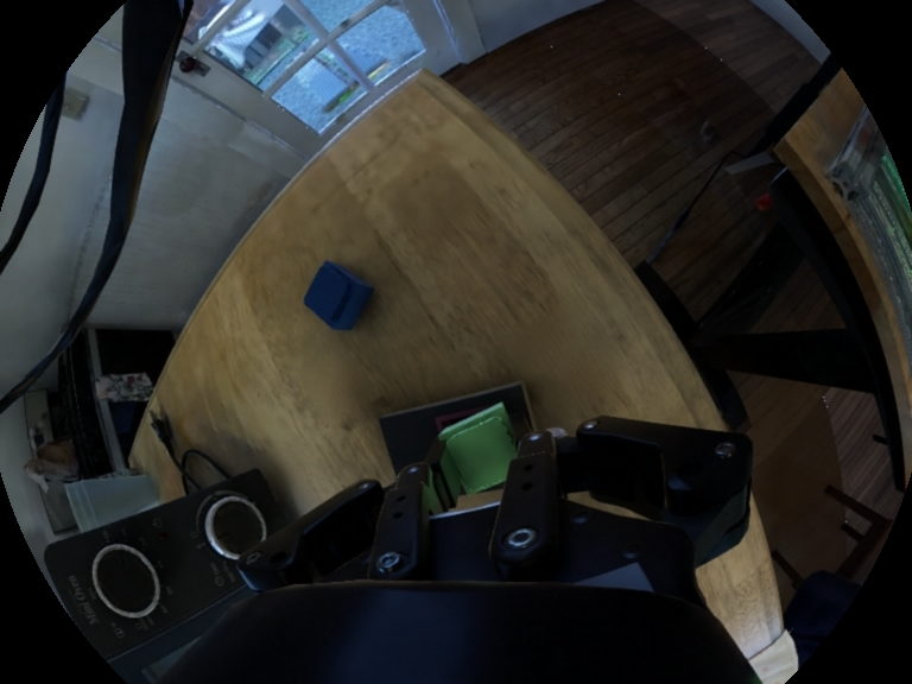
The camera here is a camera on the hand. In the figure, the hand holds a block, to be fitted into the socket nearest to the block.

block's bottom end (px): (486, 443)
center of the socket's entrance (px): (477, 444)
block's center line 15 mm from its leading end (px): (485, 450)
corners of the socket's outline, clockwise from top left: (440, 421), (499, 408), (515, 466), (457, 476)
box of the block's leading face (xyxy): [444, 401, 528, 482]
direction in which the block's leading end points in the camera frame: [0.14, 0.09, 0.99]
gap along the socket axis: 5.8 mm
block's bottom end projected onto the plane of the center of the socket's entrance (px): (488, 440)
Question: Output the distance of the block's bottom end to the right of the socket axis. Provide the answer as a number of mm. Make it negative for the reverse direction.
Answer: 5.9
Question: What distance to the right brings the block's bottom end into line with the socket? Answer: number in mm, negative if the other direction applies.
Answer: -5.9
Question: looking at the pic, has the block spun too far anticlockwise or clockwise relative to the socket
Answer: anticlockwise
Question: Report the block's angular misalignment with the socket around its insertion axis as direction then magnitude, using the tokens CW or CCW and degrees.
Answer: CCW 11
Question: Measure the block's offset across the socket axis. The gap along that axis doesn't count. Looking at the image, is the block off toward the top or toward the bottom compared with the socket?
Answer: It's off toward the top of the image.
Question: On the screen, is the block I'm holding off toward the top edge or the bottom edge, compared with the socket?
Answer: top
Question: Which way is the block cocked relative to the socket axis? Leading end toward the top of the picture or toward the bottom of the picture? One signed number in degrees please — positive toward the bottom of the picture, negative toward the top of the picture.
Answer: 5
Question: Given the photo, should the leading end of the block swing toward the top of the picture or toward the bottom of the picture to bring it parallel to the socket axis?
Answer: up
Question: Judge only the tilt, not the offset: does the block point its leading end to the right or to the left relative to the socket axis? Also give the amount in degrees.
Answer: left, 8°
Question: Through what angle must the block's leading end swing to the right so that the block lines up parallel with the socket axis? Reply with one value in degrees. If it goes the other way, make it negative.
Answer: 8
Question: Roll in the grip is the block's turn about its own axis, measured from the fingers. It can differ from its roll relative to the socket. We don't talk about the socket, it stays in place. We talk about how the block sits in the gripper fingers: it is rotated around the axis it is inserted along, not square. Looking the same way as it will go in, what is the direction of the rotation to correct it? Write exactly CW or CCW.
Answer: CW
